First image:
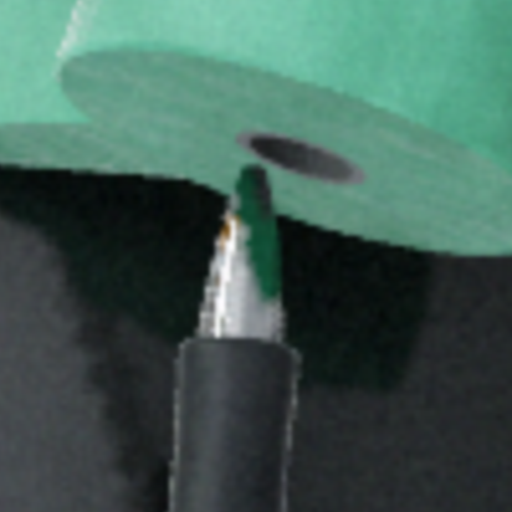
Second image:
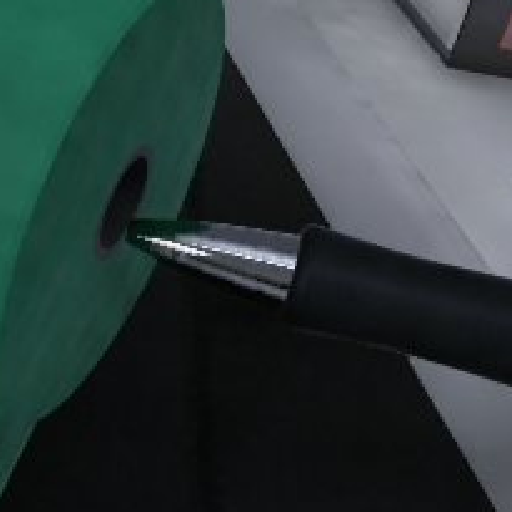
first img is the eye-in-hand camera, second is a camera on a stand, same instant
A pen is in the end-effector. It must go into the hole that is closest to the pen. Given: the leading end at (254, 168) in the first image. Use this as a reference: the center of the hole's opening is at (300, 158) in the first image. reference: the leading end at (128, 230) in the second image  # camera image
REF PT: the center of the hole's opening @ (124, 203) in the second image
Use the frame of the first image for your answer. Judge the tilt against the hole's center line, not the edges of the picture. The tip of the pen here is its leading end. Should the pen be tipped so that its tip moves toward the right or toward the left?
Its tip should move toward the right.
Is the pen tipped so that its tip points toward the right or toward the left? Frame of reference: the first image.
Its tip points toward the left.
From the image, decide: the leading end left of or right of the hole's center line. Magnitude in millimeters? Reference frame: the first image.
Left, 4.1 mm
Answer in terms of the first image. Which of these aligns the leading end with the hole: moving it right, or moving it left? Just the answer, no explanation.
Right
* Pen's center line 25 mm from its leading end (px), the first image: (234, 419)
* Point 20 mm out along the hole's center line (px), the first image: (240, 347)
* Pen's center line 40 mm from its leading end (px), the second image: (480, 323)
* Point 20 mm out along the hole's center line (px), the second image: (292, 274)
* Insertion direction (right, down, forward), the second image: [-0.92, -0.39, 0.01]
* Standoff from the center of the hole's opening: 2.4 mm
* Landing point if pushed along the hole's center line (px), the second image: (107, 221)
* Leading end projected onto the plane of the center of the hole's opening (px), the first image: (261, 146)
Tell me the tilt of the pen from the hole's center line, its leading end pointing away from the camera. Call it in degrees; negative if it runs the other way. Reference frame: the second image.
-10
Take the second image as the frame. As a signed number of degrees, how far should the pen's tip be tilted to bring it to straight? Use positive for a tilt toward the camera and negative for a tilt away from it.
-10°
